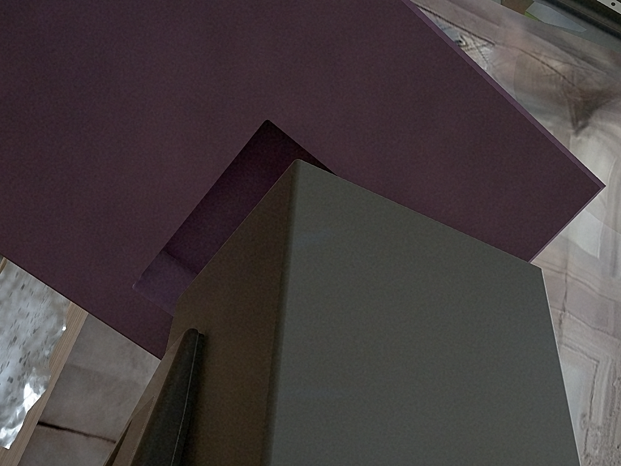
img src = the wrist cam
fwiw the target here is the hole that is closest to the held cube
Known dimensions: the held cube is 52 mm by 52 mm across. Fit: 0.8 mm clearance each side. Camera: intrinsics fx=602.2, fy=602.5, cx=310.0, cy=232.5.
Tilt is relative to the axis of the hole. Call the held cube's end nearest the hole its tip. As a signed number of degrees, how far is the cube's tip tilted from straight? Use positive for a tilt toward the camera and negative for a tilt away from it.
+34°
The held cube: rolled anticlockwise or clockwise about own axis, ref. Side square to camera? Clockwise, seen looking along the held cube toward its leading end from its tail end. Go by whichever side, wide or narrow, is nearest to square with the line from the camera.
clockwise
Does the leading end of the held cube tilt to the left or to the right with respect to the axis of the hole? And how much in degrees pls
10° right
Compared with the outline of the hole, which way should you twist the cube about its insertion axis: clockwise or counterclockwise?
Twist it clockwise.
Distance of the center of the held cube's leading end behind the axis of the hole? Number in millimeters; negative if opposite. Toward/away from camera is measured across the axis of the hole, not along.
-7.7
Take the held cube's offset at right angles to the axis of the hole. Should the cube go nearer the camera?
No
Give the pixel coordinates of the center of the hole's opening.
(284, 272)
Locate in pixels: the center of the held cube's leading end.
(346, 283)
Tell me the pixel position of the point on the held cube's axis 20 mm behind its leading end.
(343, 379)
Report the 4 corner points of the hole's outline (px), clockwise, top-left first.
(266, 118), (436, 256), (298, 402), (131, 287)
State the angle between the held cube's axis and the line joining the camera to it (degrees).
58
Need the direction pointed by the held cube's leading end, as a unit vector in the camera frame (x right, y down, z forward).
[0.06, -0.80, 0.60]
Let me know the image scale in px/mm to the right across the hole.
4.0
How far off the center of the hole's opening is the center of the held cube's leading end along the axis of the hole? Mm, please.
29.2 mm
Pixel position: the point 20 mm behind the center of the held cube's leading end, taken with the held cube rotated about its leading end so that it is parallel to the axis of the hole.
(359, 331)
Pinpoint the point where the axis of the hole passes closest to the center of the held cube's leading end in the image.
(285, 327)
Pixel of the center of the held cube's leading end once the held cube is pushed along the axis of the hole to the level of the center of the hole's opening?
(334, 235)
